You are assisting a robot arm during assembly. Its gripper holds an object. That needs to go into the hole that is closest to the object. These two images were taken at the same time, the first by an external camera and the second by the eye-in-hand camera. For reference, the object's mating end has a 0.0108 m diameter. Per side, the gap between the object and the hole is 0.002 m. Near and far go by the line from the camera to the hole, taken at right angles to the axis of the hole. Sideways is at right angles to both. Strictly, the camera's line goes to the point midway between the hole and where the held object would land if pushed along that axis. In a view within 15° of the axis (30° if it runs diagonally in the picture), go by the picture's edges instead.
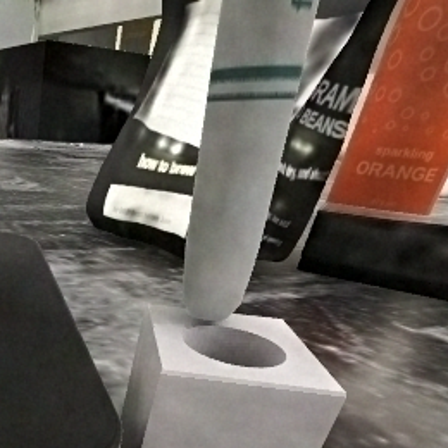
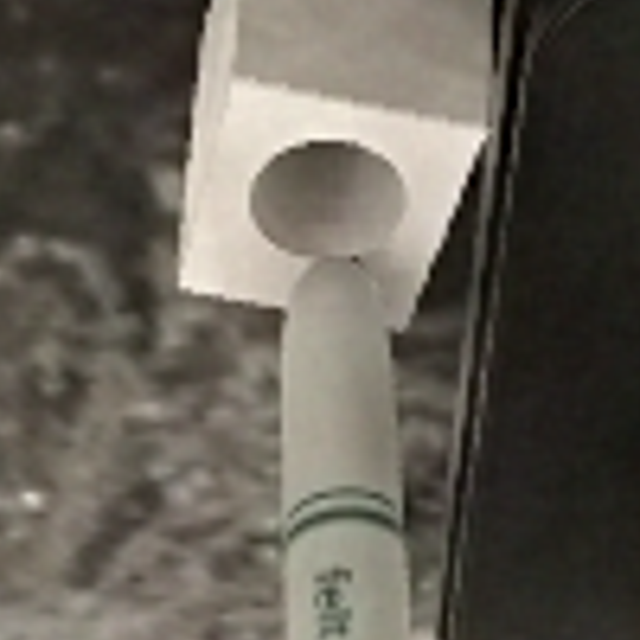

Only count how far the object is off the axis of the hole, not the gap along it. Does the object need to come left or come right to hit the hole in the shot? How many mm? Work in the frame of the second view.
Left, 0.9 mm

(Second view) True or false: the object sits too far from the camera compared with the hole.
True

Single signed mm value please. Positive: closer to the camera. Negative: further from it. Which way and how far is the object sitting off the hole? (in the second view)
-8.3
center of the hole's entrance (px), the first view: [233, 345]
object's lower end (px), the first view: [207, 317]
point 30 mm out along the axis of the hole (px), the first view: [311, 110]
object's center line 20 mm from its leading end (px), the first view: [233, 182]
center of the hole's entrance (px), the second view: [327, 202]
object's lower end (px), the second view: [332, 275]
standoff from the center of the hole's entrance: 1.0 mm
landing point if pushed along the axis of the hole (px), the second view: [332, 267]
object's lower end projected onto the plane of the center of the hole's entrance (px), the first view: [206, 323]
